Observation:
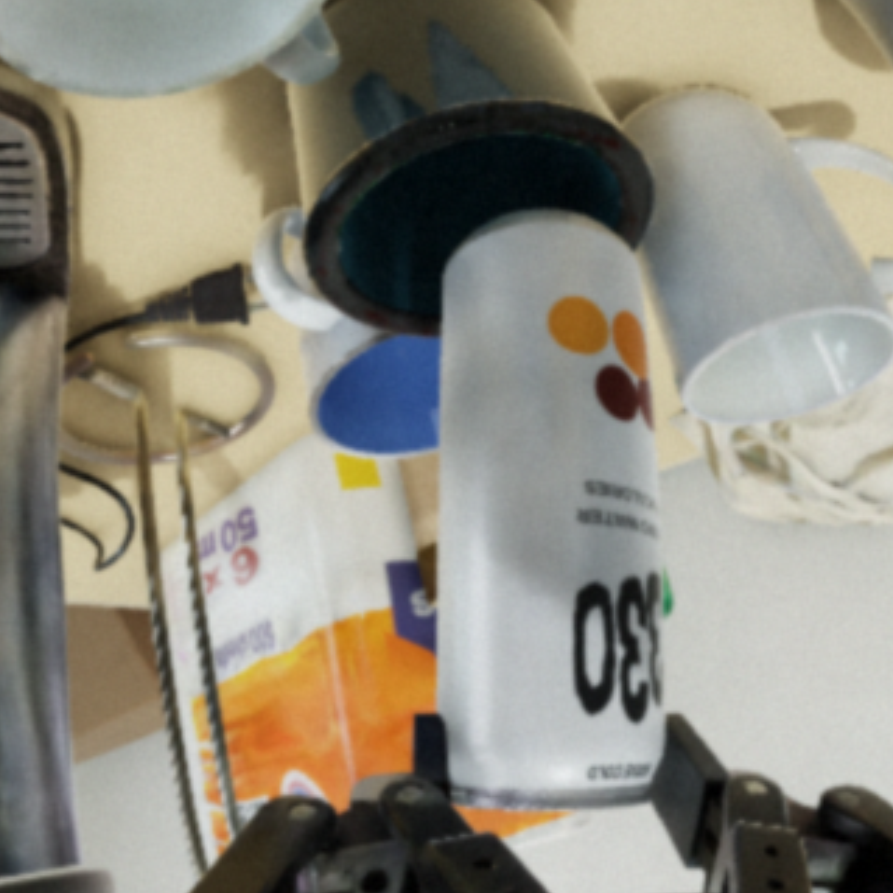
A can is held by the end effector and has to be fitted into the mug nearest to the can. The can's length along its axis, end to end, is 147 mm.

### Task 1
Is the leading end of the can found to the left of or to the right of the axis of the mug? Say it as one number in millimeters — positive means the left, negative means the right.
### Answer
-14

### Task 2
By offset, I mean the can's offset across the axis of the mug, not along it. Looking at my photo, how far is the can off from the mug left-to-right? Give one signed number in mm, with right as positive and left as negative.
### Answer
+14 mm

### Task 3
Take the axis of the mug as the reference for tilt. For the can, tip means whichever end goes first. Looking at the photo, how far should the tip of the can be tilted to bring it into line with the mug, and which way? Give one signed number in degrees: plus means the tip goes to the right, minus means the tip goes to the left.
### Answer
-12°

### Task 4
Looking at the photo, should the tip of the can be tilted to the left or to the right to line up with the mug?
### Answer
To the left.

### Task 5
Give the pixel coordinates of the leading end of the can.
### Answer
(540, 258)

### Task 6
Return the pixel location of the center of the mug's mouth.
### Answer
(483, 239)

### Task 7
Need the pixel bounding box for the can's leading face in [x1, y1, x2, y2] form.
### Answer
[458, 207, 622, 301]

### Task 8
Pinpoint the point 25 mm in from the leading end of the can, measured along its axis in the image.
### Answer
(545, 329)

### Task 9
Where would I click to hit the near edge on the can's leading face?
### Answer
(525, 207)

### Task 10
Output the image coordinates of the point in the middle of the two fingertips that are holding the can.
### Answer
(546, 748)

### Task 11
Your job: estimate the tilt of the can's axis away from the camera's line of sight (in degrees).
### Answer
53

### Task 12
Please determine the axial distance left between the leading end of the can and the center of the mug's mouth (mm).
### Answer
12

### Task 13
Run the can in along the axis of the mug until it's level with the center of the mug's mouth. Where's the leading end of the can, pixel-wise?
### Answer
(529, 228)
